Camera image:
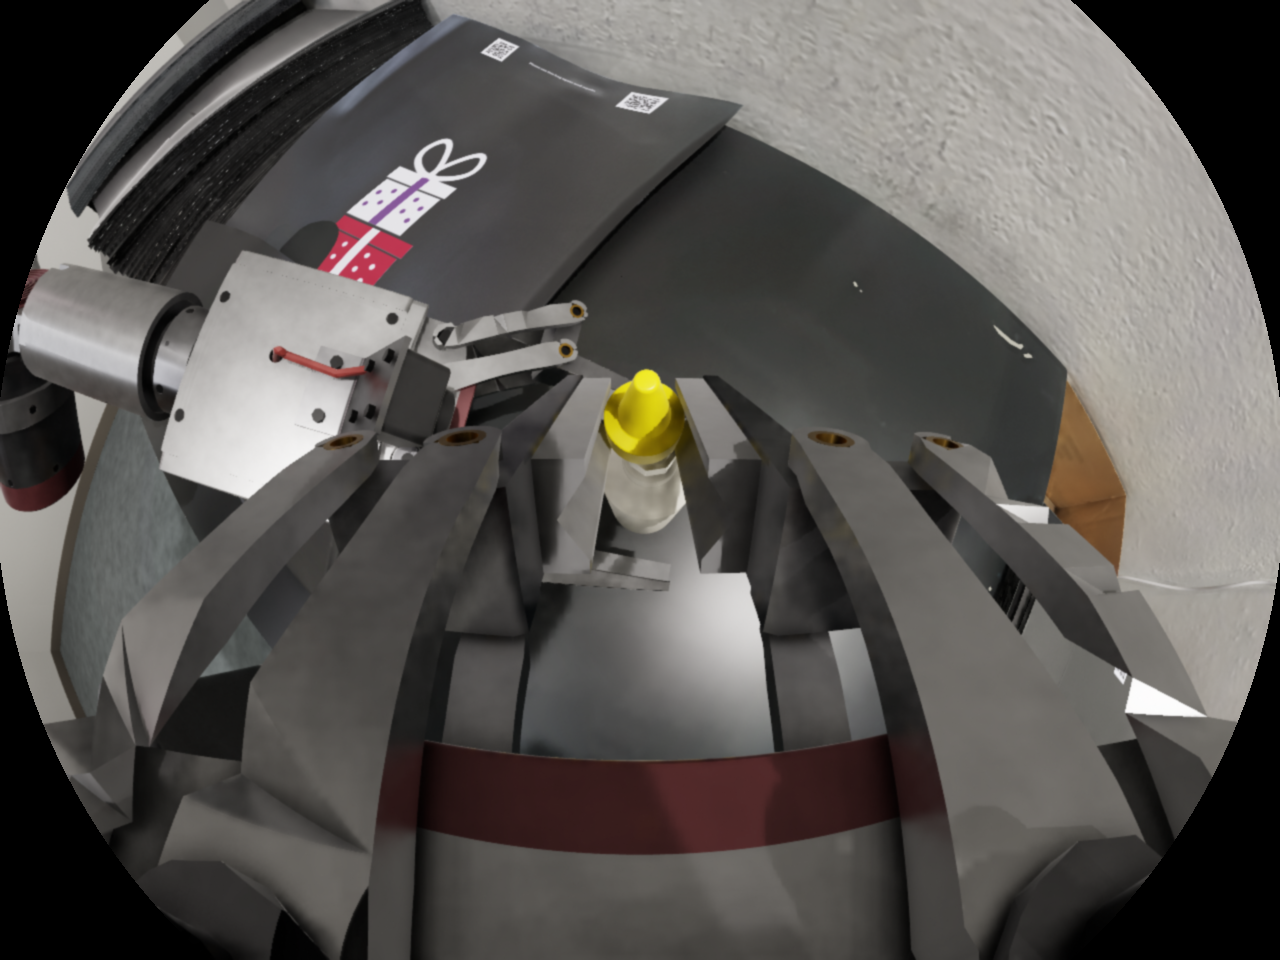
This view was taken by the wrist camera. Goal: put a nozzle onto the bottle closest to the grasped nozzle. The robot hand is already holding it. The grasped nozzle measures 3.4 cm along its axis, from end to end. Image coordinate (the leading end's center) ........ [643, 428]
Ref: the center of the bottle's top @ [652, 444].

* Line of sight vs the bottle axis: 14.7 degrees
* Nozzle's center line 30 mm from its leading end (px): [646, 387]
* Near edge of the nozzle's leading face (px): [639, 465]
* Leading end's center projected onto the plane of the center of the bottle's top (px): [642, 437]
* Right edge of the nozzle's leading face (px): [680, 433]

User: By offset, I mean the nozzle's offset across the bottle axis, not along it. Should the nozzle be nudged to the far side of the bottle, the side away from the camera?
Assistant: No

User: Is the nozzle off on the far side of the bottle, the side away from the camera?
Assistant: Yes
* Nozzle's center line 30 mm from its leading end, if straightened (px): [646, 387]

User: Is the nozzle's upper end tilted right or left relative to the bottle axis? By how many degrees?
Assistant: 0.0 degrees
